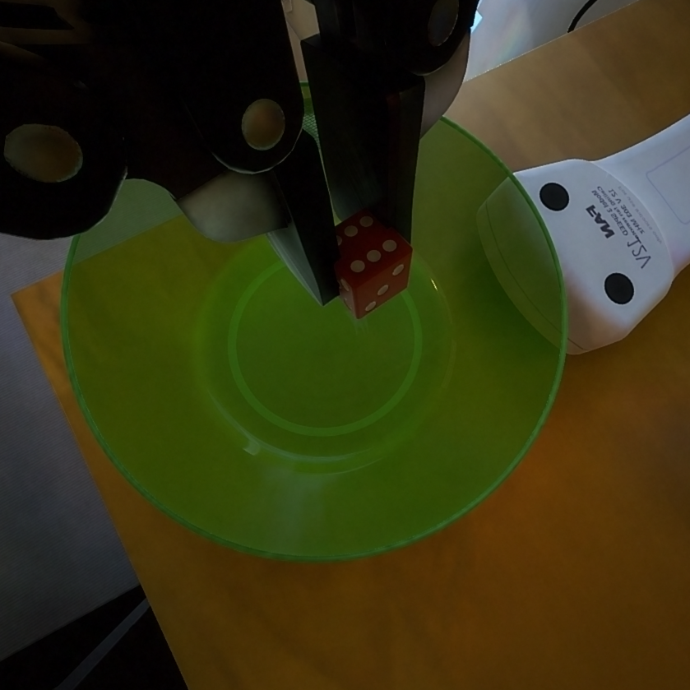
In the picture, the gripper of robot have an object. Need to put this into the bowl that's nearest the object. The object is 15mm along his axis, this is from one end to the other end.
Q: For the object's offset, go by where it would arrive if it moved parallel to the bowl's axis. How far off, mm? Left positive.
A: -9.5 mm
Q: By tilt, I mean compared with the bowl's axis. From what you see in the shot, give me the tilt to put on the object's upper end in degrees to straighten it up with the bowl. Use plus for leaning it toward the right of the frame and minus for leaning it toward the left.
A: 10°
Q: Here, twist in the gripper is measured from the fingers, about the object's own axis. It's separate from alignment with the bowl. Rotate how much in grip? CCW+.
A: +2°
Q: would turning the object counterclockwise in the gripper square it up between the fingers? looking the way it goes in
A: yes
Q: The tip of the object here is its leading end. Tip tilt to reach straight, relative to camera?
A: 10° away from the camera.
